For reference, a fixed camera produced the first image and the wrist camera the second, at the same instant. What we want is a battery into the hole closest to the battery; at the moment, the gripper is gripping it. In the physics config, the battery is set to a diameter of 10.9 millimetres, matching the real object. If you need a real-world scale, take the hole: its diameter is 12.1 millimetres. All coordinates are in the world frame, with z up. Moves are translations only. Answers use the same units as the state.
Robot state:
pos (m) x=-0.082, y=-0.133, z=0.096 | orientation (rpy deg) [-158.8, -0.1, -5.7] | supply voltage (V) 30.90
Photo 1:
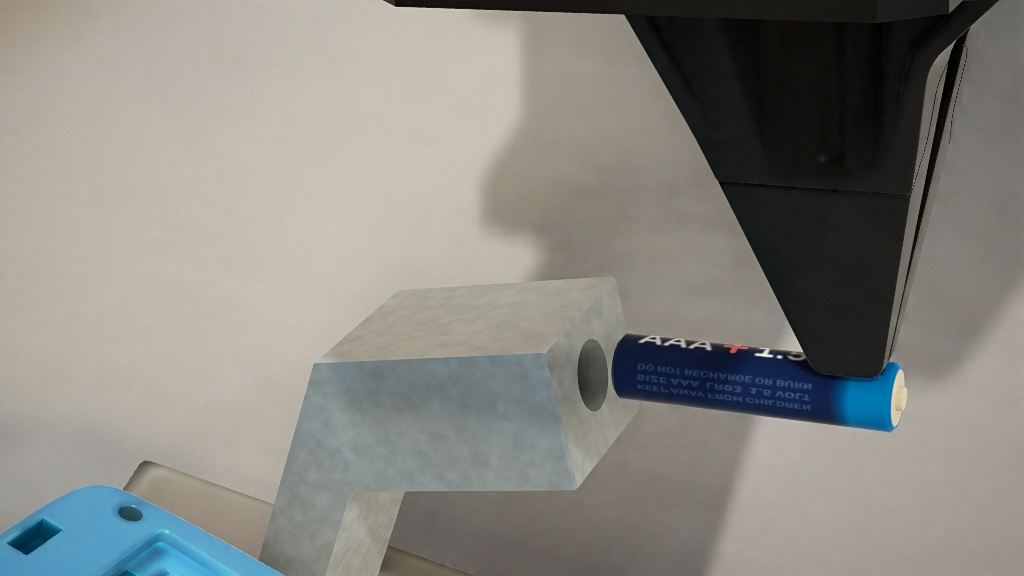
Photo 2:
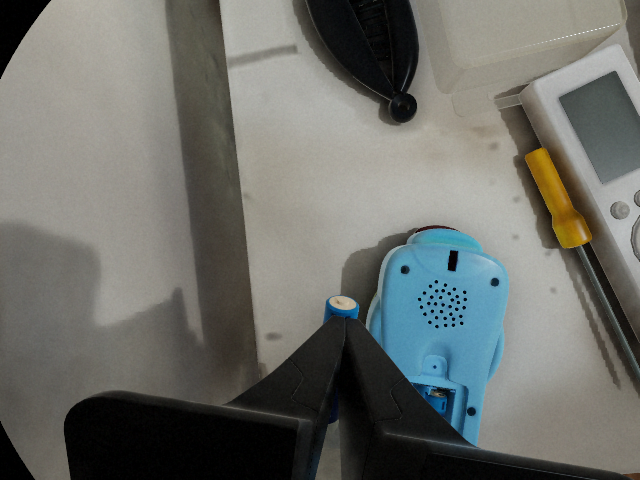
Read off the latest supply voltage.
30.90 V
